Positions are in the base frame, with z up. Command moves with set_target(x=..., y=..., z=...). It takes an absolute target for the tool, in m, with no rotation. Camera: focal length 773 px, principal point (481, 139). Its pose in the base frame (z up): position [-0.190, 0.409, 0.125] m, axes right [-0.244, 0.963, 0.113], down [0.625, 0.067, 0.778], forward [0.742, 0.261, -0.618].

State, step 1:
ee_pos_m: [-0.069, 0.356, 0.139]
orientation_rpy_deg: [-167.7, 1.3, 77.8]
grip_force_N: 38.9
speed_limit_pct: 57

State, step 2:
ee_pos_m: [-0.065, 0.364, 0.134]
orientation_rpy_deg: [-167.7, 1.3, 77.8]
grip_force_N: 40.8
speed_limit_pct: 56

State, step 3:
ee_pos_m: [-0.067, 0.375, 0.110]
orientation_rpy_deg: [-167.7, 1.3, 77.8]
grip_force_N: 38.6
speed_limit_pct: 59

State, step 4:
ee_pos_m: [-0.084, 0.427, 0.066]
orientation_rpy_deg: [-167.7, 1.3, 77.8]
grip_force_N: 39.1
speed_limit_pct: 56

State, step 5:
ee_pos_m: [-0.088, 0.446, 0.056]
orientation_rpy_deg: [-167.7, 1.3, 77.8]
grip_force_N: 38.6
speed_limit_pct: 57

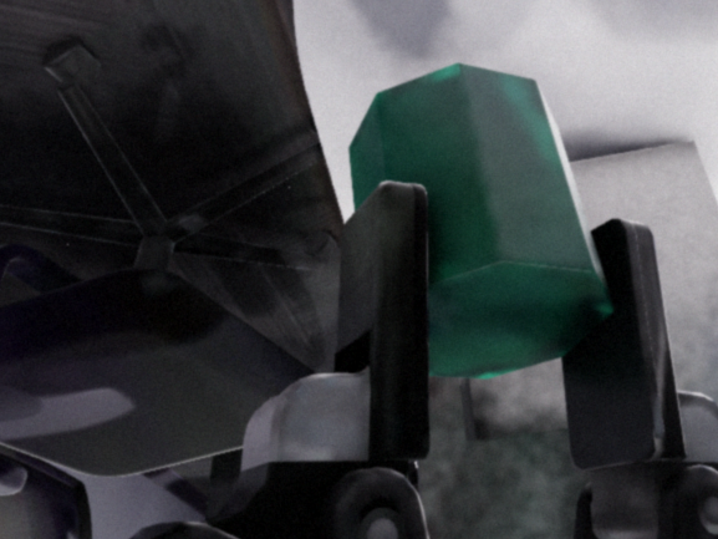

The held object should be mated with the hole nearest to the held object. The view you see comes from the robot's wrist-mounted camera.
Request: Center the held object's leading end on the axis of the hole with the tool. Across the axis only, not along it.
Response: set_target(x=-0.090, y=0.451, z=0.054)
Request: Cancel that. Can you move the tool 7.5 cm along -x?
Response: set_target(x=-0.163, y=0.446, z=0.056)
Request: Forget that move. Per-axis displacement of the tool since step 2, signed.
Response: [-0.023, 0.082, -0.078]
